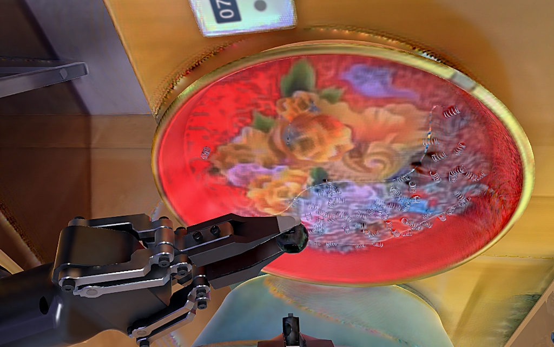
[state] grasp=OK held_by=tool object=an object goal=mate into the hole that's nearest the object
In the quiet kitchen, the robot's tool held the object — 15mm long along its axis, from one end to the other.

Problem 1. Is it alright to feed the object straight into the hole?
Not yet. Swing the object's tail end 9 deg left and 14 deg closer to the camera, pivoting on its leading end. Move the object 4 mm left and 2 mm closer to the camera. Then slide it straight in.

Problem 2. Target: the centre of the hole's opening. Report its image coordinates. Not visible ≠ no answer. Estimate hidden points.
(291, 248)

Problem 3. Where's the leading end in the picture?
(290, 313)

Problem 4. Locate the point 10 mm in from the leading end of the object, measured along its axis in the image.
(291, 334)

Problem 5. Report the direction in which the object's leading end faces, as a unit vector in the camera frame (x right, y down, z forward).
[-0.03, -0.90, 0.43]

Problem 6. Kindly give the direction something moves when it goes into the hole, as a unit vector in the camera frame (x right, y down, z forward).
[0.12, -0.76, 0.63]

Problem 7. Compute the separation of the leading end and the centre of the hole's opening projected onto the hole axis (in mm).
35 mm

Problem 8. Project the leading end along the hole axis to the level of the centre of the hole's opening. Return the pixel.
(297, 251)

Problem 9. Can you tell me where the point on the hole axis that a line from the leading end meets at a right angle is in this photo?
(283, 310)
